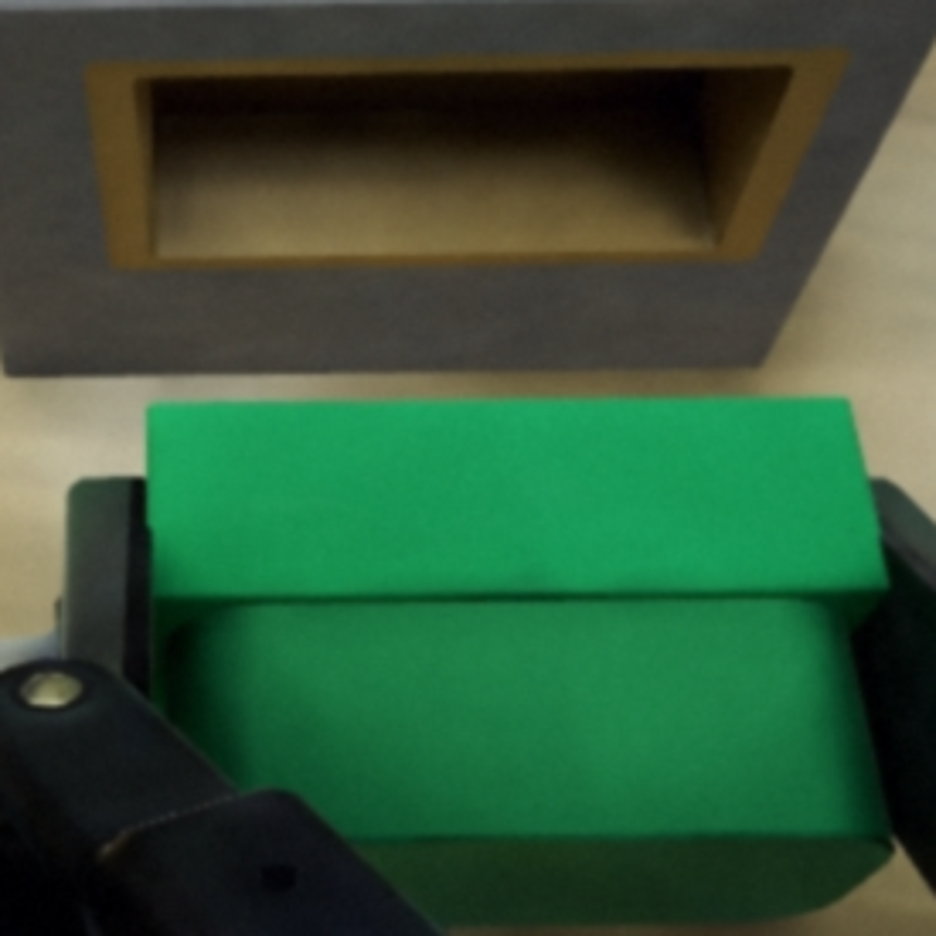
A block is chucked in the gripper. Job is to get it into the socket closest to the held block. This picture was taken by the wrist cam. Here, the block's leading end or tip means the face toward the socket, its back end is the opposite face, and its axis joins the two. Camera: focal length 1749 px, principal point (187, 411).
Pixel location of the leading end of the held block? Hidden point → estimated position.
(473, 480)

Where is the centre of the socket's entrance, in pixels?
(446, 170)

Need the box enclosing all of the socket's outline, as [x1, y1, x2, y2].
[132, 65, 797, 258]

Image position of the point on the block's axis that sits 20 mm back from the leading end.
(495, 675)

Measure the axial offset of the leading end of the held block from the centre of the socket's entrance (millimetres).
36.4

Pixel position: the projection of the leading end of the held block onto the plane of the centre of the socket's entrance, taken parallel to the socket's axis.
(449, 169)

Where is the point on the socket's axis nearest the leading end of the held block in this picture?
(470, 480)

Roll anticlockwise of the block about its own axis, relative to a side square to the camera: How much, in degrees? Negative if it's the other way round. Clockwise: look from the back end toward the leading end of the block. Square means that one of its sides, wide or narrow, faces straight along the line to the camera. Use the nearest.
-12

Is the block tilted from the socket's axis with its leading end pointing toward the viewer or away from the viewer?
Away

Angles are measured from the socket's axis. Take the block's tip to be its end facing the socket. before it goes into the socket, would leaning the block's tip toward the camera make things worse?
no

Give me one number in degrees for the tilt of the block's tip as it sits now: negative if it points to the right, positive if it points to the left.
+2°

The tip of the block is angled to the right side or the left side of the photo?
It is angled to the left side.

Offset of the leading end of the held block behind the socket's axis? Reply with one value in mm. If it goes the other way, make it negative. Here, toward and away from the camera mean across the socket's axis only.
0.0

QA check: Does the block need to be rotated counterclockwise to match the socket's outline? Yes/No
Yes

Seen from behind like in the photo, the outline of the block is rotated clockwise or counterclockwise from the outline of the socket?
clockwise
